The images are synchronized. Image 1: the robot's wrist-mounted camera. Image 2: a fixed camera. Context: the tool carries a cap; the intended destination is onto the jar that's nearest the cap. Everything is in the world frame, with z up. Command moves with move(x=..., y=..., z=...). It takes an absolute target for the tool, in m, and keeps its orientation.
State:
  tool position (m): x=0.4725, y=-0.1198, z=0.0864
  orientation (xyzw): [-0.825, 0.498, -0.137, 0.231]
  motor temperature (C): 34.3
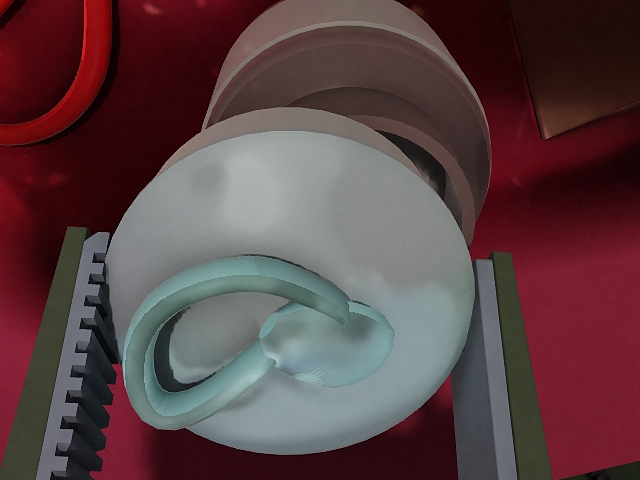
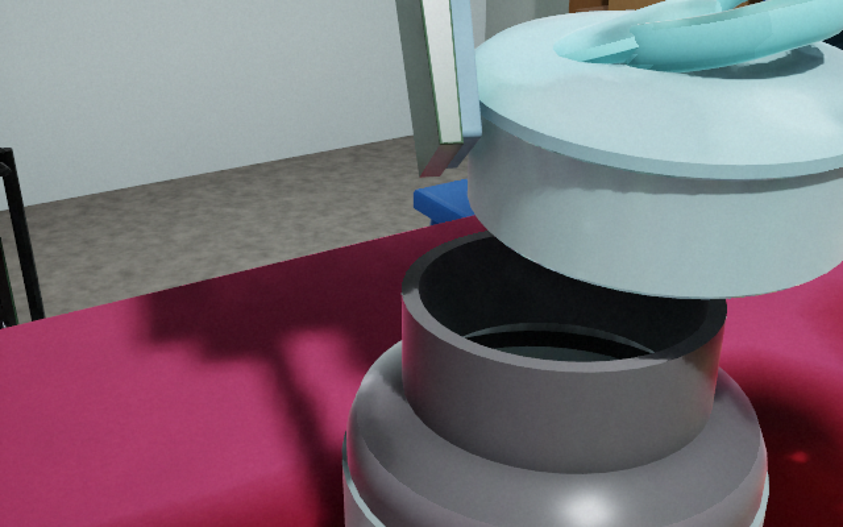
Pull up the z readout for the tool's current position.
0.0864

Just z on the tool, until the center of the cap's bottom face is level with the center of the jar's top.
move(x=0.4725, y=-0.1198, z=0.0698)
